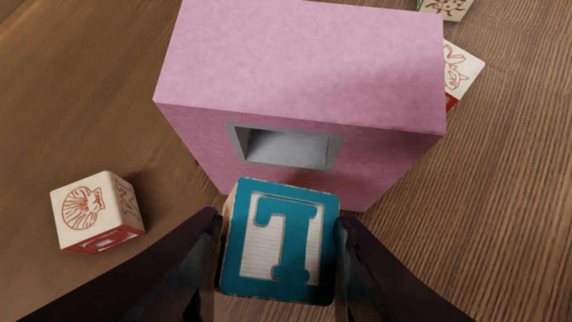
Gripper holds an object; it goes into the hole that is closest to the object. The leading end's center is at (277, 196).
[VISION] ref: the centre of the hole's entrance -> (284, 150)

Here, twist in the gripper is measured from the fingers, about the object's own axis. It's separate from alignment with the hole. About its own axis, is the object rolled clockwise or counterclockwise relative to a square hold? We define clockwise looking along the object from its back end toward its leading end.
Clockwise
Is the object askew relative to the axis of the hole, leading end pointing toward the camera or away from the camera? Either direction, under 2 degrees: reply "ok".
ok
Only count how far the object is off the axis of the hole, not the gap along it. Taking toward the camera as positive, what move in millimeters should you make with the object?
-4 mm
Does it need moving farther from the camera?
Yes.
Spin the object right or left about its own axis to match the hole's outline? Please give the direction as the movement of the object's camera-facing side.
Left
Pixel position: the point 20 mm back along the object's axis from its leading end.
(269, 261)
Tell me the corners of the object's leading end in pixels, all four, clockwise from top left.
(238, 174), (339, 194), (305, 212), (225, 198)
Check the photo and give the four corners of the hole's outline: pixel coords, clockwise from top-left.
(233, 126), (335, 138), (324, 170), (245, 160)
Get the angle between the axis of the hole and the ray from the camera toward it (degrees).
68
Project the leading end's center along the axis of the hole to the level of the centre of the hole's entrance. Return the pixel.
(284, 146)
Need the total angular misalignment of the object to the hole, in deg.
2
